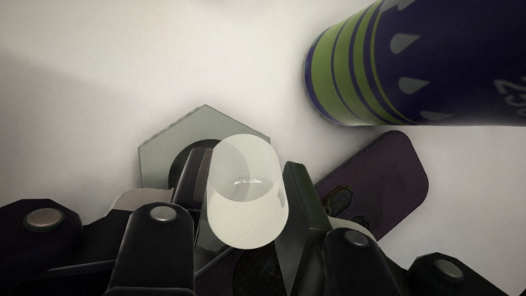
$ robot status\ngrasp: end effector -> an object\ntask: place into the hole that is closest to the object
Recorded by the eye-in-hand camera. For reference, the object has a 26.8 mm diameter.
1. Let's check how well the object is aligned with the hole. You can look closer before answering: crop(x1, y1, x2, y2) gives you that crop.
crop(130, 70, 350, 290)
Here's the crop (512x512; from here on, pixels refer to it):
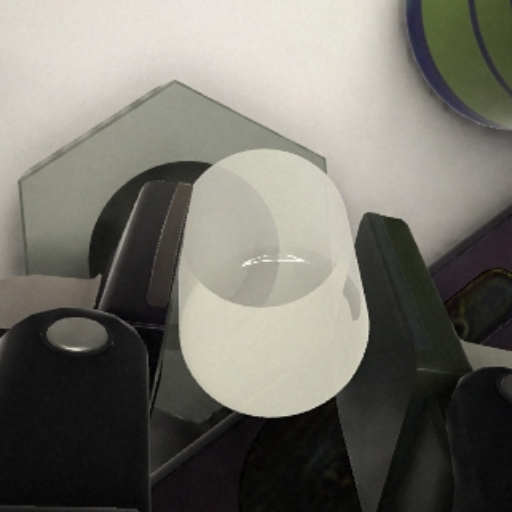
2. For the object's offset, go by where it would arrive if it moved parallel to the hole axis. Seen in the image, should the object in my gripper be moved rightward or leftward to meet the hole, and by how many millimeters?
Leftward, 11 mm
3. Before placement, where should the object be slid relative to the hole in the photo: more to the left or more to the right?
It should be slid more to the left.
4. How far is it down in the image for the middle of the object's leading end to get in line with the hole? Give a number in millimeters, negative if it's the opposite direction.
4
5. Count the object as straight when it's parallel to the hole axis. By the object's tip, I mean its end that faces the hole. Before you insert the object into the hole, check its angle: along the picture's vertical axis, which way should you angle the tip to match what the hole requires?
Down
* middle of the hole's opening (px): [187, 256]
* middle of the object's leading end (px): [263, 230]
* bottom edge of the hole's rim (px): [188, 350]
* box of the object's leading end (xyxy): [178, 148, 347, 307]
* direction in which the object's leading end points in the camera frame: [-0.10, -0.28, 0.95]
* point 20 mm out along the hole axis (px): [211, 279]
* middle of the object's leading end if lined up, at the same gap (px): [193, 262]
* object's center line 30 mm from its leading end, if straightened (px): [326, 262]
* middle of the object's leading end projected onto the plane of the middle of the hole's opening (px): [255, 226]
